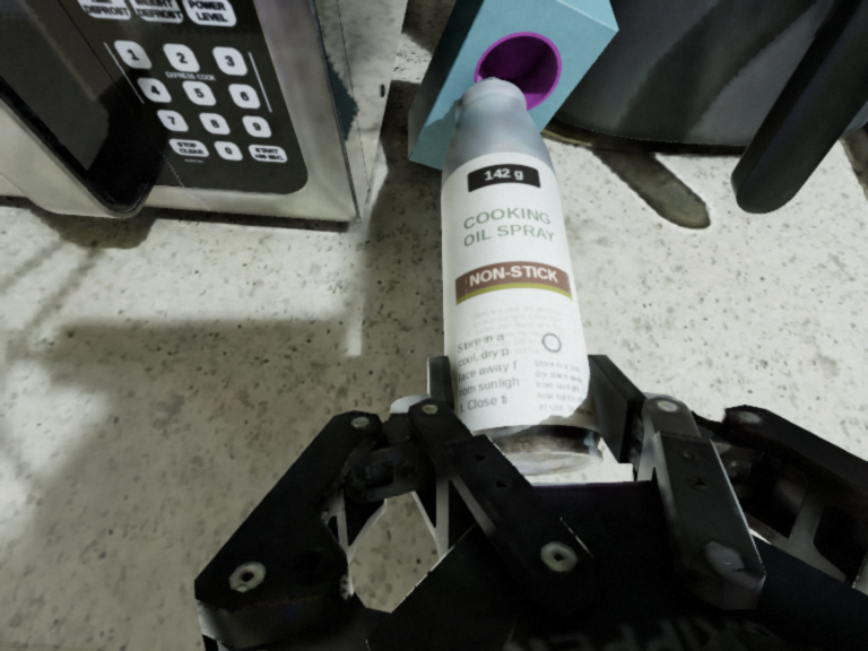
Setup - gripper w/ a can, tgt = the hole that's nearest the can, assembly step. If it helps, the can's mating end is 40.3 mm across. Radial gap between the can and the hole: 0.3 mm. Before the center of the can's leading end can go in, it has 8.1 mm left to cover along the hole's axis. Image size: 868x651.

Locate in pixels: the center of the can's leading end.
(489, 98)
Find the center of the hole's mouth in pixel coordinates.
(517, 76)
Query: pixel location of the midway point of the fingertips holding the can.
(513, 376)
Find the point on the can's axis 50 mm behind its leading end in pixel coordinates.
(496, 169)
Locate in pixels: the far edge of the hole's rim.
(520, 109)
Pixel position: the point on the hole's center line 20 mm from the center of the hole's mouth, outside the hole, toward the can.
(521, 102)
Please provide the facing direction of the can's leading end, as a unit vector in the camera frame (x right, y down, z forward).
[-0.01, -0.90, 0.44]
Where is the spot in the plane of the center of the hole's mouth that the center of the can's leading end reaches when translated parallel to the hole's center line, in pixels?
(488, 88)
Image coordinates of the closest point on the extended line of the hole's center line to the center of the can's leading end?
(518, 86)
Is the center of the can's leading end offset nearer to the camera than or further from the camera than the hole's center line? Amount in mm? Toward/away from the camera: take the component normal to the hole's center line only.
further, 3.0 mm
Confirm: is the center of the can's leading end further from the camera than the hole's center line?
yes
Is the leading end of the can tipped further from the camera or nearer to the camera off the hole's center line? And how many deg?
0°
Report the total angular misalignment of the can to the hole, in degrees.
0°
